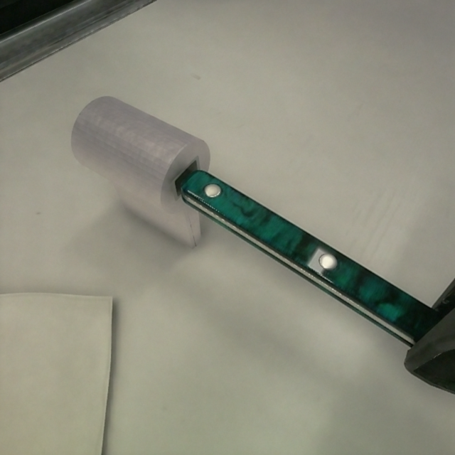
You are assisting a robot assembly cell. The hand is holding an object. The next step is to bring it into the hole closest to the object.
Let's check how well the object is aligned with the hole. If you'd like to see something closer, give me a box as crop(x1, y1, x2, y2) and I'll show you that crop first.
crop(160, 130, 310, 280)
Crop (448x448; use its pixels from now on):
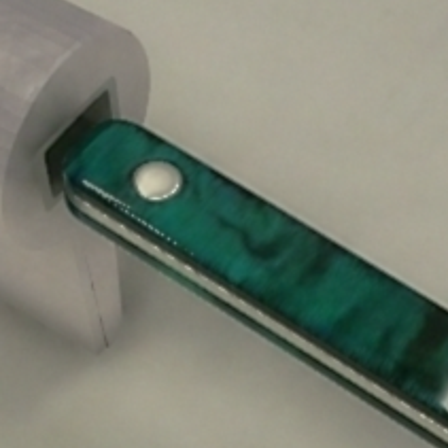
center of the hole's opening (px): (80, 144)
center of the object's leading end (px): (78, 154)
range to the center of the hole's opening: 14.6 cm
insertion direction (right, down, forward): [-0.83, -0.46, 0.32]
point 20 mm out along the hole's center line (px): (213, 214)
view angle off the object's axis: 66 deg
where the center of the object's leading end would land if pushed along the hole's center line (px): (71, 150)
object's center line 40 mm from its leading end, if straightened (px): (360, 305)
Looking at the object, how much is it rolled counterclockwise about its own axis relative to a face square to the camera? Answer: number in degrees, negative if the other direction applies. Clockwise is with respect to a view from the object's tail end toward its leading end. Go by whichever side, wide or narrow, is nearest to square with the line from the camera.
-30
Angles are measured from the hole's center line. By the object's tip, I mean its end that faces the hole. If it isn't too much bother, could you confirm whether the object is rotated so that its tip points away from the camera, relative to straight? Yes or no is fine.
No
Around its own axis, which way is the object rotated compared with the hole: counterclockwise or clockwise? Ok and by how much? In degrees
0 deg
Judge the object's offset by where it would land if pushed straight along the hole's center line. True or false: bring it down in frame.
False
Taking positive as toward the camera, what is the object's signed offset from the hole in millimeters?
+1.3 mm
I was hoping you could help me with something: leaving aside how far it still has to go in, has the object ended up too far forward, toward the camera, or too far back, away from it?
forward
